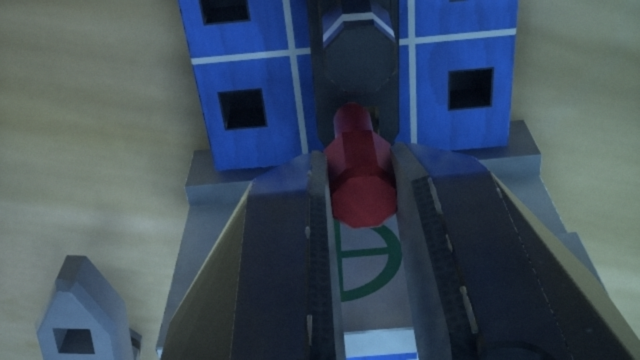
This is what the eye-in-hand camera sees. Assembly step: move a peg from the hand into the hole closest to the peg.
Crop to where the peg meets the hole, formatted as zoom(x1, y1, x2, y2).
zoom(220, 0, 450, 230)
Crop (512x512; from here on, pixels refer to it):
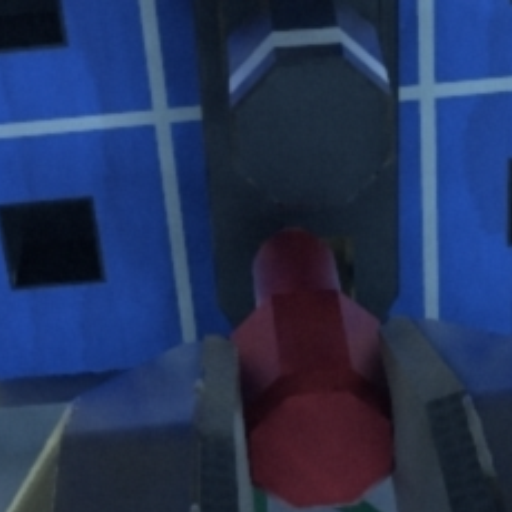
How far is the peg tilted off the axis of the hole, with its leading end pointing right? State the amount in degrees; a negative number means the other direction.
-1
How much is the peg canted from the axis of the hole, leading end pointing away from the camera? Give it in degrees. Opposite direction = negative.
0
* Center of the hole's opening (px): [307, 279]
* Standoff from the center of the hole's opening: 1.2 mm
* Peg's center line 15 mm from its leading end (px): [306, 351]
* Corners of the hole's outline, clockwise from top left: [257, 241], [353, 235], [355, 317], [262, 322]
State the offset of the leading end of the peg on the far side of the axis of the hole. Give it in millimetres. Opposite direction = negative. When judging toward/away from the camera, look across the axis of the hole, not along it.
-3.7
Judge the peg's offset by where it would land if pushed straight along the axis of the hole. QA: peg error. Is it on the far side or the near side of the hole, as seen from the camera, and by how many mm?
Near side, 3.7 mm
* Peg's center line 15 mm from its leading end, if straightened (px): [301, 352]
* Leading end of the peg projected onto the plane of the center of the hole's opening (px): [290, 242]
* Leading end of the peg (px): [291, 249]
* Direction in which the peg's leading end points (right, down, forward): [-0.03, -0.57, 0.82]
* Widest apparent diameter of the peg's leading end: 66 px
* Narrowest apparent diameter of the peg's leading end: 57 px
